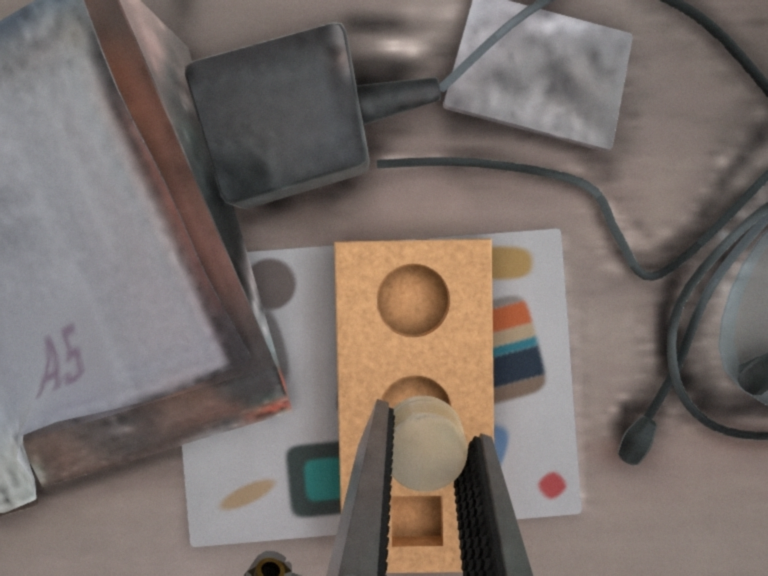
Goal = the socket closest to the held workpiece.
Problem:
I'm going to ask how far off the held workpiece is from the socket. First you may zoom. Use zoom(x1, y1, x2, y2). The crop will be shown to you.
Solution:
zoom(270, 280, 470, 480)
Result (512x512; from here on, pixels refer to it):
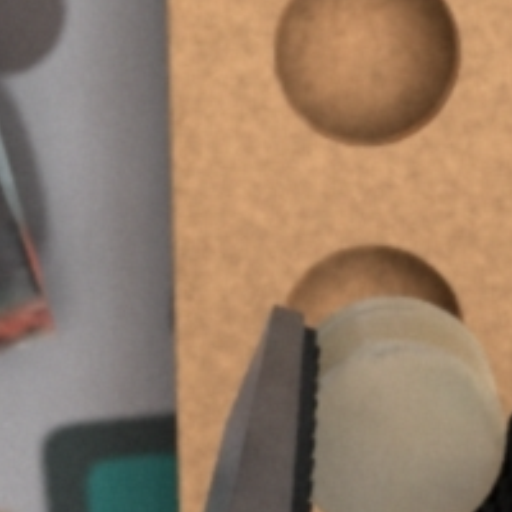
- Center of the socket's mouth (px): (371, 337)
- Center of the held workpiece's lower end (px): (388, 393)
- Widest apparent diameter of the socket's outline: 188 px
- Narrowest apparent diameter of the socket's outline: 184 px
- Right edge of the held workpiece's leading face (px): (491, 391)
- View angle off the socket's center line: 15 degrees
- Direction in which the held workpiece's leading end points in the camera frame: [-0.03, -0.17, 0.99]
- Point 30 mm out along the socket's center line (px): (379, 384)
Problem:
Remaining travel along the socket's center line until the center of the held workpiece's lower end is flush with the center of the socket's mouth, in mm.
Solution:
Unclear when looking along the axis: roughly 45 to 74 mm. A side view would settle it.
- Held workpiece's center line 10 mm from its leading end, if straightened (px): (392, 414)
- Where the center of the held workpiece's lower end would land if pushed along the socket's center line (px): (371, 296)
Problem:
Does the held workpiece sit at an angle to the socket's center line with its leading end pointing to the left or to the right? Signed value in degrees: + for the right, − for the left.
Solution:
-2
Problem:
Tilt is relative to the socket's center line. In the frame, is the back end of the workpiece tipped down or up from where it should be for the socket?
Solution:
down
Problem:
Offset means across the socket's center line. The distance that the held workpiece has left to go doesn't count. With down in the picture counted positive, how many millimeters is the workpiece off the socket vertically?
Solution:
-7.7 mm
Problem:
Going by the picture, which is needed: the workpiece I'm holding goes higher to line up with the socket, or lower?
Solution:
lower
